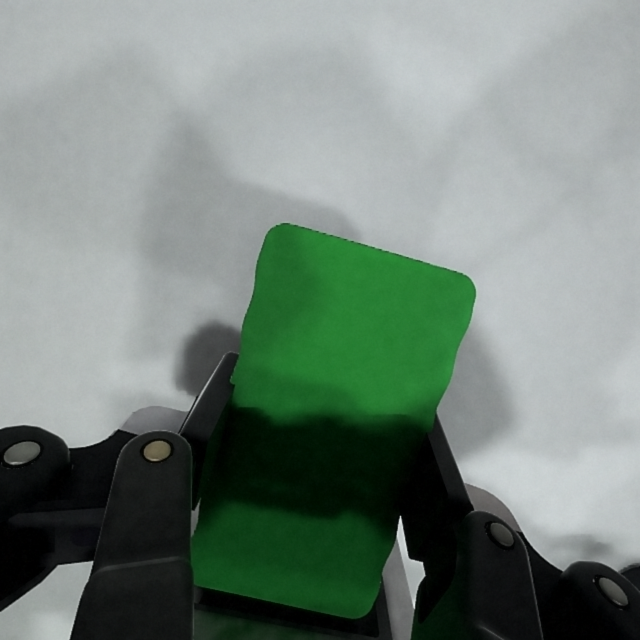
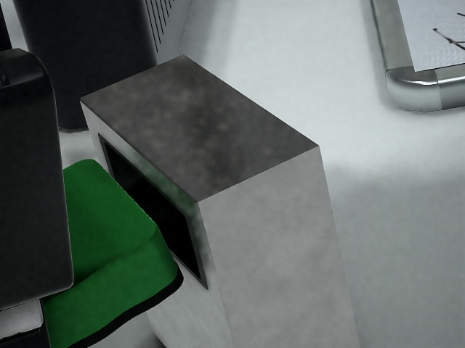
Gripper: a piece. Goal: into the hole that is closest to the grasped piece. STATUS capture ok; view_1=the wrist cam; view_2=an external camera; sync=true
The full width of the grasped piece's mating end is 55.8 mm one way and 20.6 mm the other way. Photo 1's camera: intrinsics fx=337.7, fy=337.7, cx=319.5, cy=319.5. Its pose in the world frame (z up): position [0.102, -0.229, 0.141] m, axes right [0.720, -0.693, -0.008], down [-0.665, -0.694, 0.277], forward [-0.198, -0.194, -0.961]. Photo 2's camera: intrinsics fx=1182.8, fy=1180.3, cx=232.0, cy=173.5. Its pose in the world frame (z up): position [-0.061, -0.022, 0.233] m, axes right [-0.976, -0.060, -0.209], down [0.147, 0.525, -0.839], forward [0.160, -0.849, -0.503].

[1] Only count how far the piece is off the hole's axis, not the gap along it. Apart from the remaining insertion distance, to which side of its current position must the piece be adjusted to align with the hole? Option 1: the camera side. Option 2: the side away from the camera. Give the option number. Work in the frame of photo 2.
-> 2
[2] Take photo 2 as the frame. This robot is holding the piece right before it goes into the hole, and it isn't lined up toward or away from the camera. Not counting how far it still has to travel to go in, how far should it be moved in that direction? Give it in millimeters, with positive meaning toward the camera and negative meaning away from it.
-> -5.2 mm
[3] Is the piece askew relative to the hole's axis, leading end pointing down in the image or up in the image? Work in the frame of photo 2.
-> Up
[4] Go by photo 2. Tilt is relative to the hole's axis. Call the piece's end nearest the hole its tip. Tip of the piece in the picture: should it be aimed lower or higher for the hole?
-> lower
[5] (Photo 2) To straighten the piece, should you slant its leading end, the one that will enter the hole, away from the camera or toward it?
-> away
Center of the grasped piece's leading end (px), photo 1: (278, 574)
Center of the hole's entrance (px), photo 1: (289, 581)
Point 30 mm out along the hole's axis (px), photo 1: (312, 509)
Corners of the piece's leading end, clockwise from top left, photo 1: (209, 532), (351, 563), (359, 624), (188, 587)
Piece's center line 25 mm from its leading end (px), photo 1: (299, 503)
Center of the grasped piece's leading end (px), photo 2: (139, 215)
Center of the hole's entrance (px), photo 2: (150, 208)
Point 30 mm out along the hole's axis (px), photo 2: (55, 252)
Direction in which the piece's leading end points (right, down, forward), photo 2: [0.83, -0.51, 0.21]
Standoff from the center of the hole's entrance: 5.2 mm
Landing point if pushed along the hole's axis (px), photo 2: (155, 207)
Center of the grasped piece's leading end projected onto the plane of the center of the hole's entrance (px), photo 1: (274, 586)
